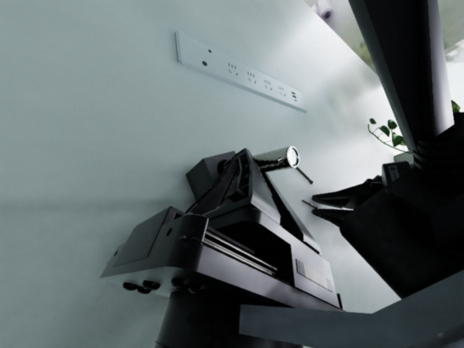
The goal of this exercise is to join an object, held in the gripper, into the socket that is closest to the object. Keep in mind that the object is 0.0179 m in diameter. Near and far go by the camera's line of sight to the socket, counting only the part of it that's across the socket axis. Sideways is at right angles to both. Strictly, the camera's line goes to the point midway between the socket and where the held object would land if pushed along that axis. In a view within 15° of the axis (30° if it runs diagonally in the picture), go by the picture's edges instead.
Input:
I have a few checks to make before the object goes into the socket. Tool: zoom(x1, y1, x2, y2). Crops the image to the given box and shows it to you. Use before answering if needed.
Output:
zoom(200, 110, 300, 210)
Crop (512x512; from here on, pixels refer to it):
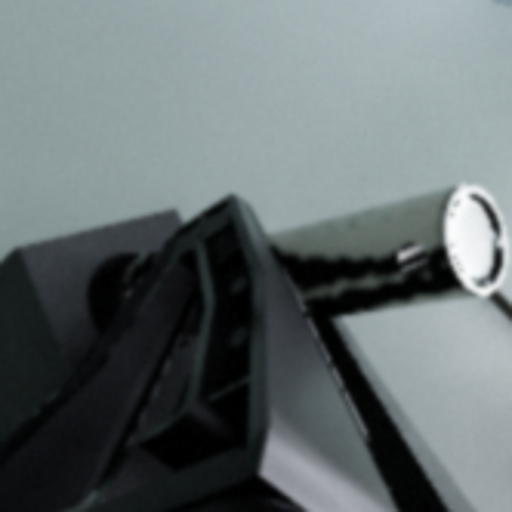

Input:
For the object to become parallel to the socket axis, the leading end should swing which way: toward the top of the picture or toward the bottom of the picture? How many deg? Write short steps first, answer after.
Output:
Leading end at (157, 303)
50 mm back along its center line: (386, 257)
If it were straight, that would be at (357, 182)
The difference has a component of 79.3 px toward the bottom of the picture
At about 7.43 px/mm, that's 79.3 / 7.43 = 10.7 mm
Its rear end leans asin(10.7 / 50) = 12° that way, so its leading end points toward the top of the picture
Answer: Down, 12°

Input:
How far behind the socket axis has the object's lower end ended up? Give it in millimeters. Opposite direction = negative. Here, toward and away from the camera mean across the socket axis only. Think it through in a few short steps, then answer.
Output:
Leading end at (157, 303), socket at (138, 306)
Gap along the axis ≈ 2.8 mm
Pushed straight in, it lands at (149, 308)
Its miss has a component of 8.3 px away from the viewer
Scale that way ≈ 4.35 px/mm
Offset = 8.3 / 4.35 = 1.9 mm
Answer: 1.9

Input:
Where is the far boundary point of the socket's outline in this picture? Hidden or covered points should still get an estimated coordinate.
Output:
(175, 283)

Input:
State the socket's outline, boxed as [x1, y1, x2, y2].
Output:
[87, 252, 186, 362]

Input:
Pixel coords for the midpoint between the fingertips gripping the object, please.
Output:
(243, 251)

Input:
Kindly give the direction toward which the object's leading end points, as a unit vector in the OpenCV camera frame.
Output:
[-0.62, 0.10, 0.78]

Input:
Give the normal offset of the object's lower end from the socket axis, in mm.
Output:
2.3 mm
